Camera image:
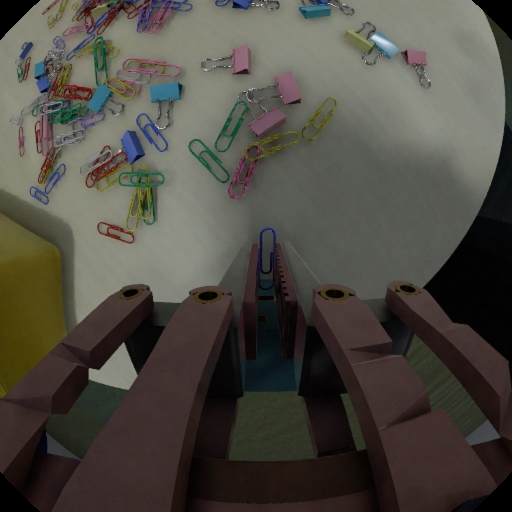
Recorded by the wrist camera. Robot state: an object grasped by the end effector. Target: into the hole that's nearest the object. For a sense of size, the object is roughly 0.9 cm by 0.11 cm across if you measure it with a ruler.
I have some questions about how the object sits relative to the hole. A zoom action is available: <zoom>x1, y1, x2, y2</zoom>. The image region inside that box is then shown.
<zoom>220, 220, 320, 320</zoom>
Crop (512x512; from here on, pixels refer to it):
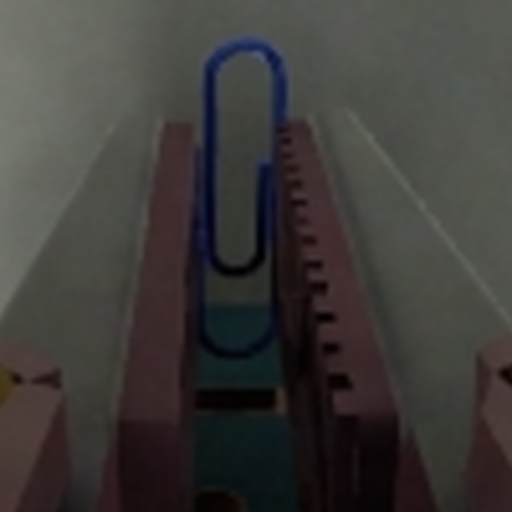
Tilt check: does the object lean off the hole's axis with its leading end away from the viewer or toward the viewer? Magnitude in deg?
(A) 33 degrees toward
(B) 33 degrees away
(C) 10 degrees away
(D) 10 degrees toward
C
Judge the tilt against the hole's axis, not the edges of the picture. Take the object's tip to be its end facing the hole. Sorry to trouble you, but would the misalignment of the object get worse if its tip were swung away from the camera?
Yes
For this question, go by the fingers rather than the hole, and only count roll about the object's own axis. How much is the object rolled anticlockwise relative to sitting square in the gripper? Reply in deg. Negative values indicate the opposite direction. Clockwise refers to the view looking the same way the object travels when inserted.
8
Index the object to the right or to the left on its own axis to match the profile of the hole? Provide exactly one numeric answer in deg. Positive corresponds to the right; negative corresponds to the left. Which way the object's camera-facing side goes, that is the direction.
-9
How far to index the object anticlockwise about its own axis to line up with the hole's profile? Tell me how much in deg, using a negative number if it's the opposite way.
-9
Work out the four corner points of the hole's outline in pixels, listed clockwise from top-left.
(150, 388), (279, 388), (281, 412), (147, 411)
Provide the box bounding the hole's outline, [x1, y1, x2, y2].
[147, 388, 281, 412]
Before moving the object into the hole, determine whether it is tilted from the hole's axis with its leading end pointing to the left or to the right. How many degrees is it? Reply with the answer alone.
0 degrees
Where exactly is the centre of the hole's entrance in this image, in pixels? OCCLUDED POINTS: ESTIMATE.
(214, 400)
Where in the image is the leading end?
(237, 358)
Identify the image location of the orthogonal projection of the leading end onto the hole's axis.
(214, 359)
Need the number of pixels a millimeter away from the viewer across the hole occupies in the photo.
4.4
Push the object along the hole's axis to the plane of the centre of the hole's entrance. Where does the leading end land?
(237, 399)
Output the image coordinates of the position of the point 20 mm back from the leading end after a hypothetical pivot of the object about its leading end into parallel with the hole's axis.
(238, 166)
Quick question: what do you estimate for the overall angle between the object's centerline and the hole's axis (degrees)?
10
